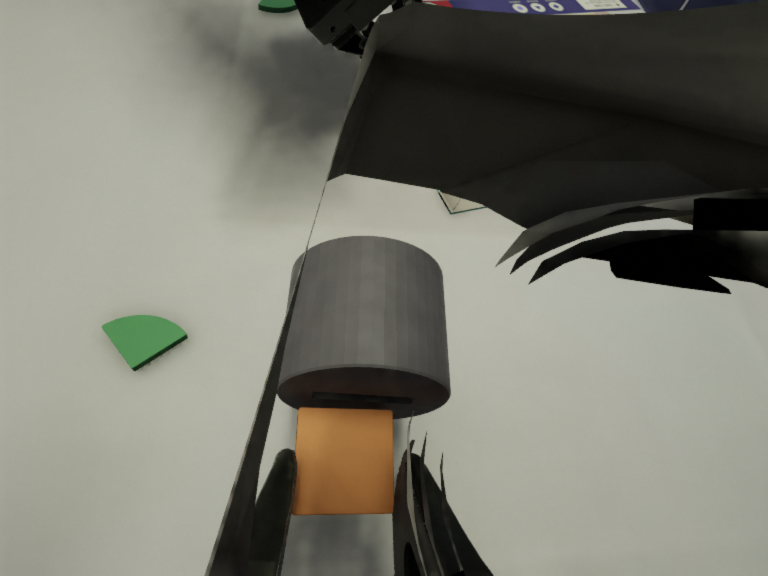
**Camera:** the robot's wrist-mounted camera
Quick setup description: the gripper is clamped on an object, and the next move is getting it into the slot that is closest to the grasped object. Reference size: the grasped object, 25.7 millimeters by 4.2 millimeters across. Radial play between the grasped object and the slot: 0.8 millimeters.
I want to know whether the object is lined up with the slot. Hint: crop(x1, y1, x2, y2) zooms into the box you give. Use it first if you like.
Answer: crop(220, 340, 440, 560)
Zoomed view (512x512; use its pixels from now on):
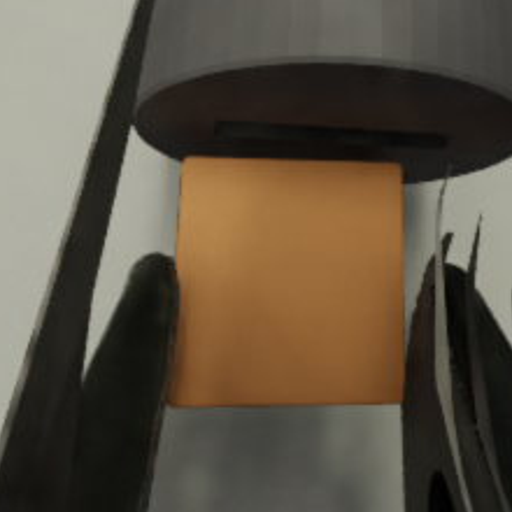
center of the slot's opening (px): (334, 135)
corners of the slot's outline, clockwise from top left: (215, 119), (455, 134), (444, 149), (213, 135)
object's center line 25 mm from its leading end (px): (286, 398)
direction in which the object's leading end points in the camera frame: [-0.01, -0.91, 0.42]
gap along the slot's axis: 2 mm
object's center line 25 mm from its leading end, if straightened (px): (280, 397)
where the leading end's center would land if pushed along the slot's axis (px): (293, 147)
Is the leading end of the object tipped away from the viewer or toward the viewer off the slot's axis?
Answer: toward
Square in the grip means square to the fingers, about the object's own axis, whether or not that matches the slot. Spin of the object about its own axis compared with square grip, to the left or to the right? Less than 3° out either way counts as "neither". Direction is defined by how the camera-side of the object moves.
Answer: neither
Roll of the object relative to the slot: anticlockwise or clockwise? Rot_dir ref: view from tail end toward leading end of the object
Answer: clockwise
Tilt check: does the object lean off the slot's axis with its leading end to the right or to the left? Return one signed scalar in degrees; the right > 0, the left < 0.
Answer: -1.4
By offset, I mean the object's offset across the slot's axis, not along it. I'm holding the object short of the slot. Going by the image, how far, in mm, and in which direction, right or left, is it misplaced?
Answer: 5 mm, left
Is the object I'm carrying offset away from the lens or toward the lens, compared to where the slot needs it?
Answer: It's offset away from the lens.
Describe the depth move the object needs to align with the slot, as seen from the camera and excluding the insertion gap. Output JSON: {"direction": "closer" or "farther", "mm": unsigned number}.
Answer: {"direction": "closer", "mm": 5}
